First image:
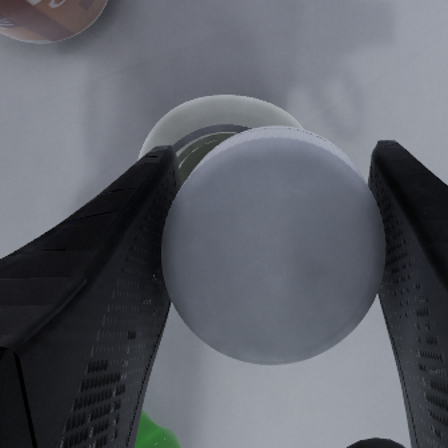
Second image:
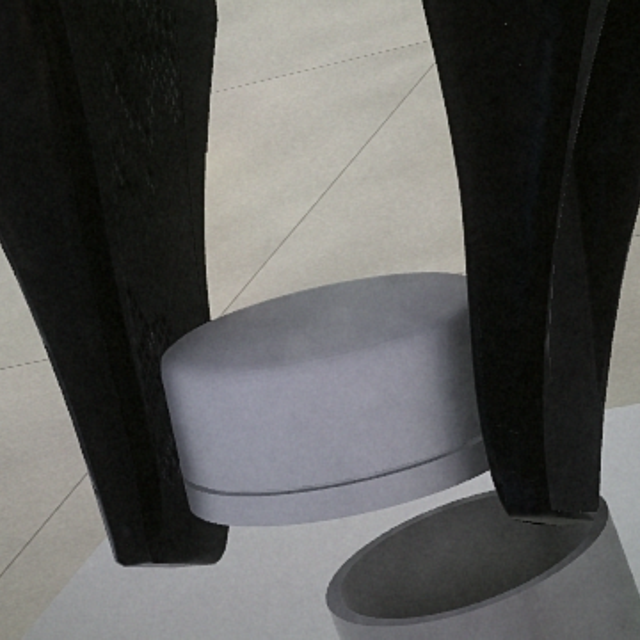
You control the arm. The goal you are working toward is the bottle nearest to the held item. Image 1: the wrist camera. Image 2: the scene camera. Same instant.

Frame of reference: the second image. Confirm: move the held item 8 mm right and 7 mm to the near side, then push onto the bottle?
Not yet. Tilt the held item's back end 7.0° left and 4.8° to the near side, pivoting on its leading end. Then make that move, and push it straight on.
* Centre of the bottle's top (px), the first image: [225, 202]
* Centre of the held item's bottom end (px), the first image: [276, 224]
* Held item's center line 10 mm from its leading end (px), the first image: [275, 239]
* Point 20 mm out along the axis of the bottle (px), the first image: [223, 213]
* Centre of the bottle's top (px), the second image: [466, 552]
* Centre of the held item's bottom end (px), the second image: [357, 467]
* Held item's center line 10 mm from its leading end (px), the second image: [338, 383]
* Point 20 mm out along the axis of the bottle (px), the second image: [409, 393]
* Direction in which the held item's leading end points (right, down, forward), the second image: [0.22, 0.95, 0.21]
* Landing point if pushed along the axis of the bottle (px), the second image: [389, 556]
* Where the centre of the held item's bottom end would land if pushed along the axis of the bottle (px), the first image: [272, 217]
